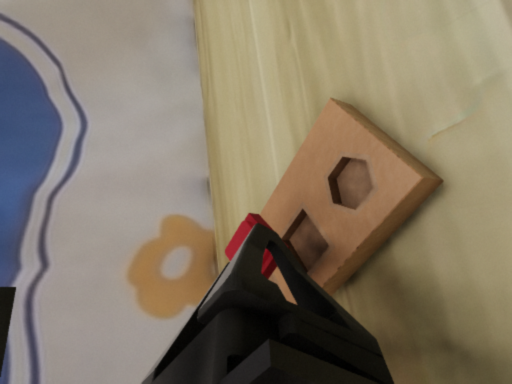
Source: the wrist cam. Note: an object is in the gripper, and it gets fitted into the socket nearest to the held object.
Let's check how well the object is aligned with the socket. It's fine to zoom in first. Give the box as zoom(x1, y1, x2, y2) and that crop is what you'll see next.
zoom(220, 140, 390, 310)
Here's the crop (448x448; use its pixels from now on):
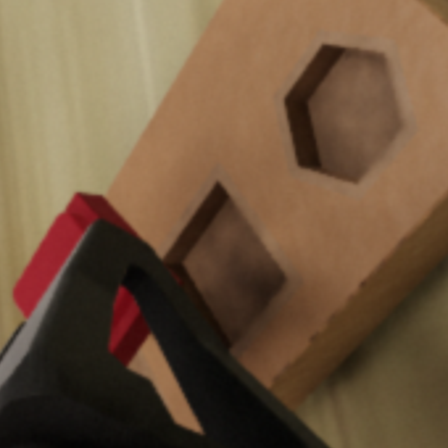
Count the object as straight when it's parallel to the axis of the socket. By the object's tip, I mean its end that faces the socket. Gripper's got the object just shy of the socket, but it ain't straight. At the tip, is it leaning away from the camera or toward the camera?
Away
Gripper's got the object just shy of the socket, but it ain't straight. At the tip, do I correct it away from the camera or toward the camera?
Toward
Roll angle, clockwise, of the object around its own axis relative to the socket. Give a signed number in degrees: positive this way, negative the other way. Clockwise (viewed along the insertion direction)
-9
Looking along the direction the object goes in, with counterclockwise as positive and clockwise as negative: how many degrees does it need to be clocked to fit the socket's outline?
-9°
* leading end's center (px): [107, 290]
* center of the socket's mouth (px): [217, 270]
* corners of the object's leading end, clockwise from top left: [103, 194], [186, 284], [112, 391], [41, 295]
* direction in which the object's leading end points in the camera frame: [0.68, 0.13, 0.72]
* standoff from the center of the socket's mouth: 35.3 mm
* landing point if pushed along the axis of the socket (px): [218, 282]
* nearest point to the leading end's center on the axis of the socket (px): [107, 276]
